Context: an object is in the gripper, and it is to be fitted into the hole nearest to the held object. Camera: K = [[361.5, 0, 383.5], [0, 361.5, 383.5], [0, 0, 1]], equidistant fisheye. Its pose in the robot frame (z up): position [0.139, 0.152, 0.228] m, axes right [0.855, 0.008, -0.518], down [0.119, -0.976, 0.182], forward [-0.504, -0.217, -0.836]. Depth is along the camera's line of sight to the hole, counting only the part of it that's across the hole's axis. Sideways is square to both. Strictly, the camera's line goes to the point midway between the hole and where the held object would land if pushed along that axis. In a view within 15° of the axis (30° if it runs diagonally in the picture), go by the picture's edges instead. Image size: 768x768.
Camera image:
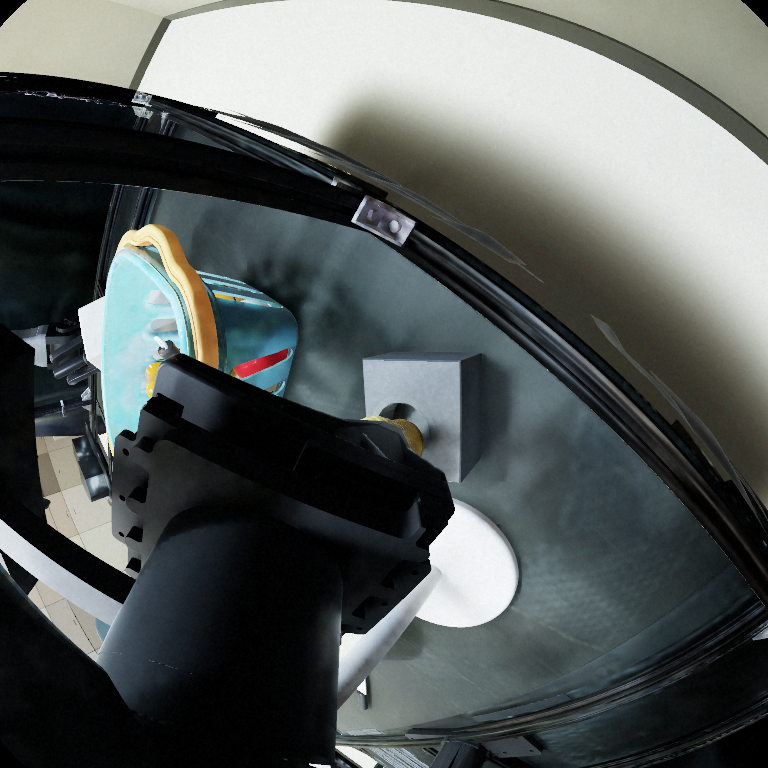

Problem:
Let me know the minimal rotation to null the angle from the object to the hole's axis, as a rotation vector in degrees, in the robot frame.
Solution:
[5, 11, 0]
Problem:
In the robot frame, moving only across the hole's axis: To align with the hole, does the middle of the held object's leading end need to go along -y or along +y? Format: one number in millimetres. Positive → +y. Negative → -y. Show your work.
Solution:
Move toward the bottom of the picture ≈ -6.7 mm, along [0.64, -0.77, 0.00]
Move to the far side ≈ 1.7 mm, along [-0.77, -0.64, 0.00]
y: -6.7 × -0.77 + 1.7 × -0.64 = 4.1 mm
So: 4.1
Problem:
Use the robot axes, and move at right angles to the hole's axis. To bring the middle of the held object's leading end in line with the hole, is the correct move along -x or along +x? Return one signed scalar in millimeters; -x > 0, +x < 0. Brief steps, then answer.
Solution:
Move toward the bottom of the picture ≈ -6.7 mm, along [0.64, -0.77, 0.00]
Move to the far side ≈ 1.7 mm, along [-0.77, -0.64, 0.00]
x: -6.7 × 0.64 + 1.7 × -0.77 = -5.6 mm
So: 5.6
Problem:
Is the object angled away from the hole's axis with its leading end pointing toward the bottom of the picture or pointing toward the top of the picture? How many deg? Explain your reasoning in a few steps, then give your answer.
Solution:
Leading end at (407, 441)
10 mm back along its center line: (397, 444)
If it were straight, that would be at (400, 446)
The difference has a component of 3.1 px toward the top of the picture
At about 1.7 px/mm, that's 3.1 / 1.7 = 1.8 mm
Its tail end leans asin(1.8 / 10) = 10° that way, so its leading end points toward the bottom of the picture
So: 10° down
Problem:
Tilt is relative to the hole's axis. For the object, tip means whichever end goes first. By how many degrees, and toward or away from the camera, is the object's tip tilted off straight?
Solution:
6 degrees, toward the camera.
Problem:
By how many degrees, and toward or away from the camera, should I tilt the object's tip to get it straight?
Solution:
6 degrees, away from the camera.
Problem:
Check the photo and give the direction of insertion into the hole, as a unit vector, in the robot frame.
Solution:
[0.00, 0.00, -1.00]
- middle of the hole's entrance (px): (402, 431)
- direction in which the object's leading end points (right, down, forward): [0.67, -0.08, 0.74]
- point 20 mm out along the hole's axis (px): (385, 442)
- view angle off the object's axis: 41°
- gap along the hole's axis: 2.6 mm
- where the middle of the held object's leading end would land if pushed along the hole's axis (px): (409, 439)
